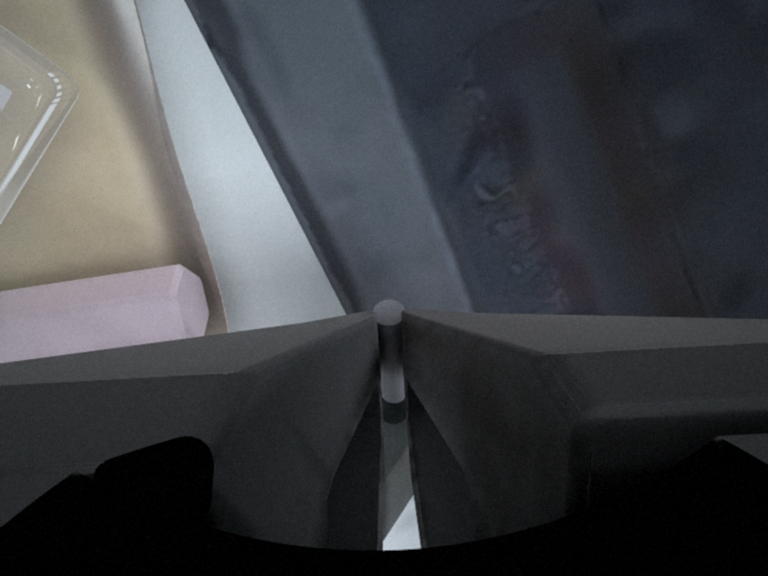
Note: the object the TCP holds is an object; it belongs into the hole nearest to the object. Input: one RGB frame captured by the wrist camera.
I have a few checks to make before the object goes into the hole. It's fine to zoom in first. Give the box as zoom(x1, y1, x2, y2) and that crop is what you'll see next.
zoom(300, 290, 470, 460)
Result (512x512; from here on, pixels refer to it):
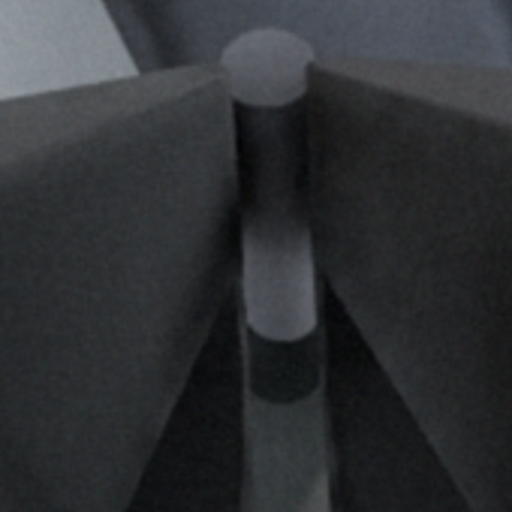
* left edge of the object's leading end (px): (242, 309)
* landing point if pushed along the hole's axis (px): (286, 338)
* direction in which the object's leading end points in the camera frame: [0.05, 0.61, 0.79]
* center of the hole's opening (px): (282, 362)
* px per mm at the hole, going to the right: 15.2
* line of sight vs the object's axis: 27 degrees
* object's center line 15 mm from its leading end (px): (274, 183)
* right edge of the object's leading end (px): (323, 301)
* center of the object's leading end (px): (283, 305)
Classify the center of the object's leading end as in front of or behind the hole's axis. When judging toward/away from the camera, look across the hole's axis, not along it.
behind
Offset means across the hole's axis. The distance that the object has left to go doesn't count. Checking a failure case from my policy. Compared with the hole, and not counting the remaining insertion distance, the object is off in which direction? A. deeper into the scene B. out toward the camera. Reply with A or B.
A
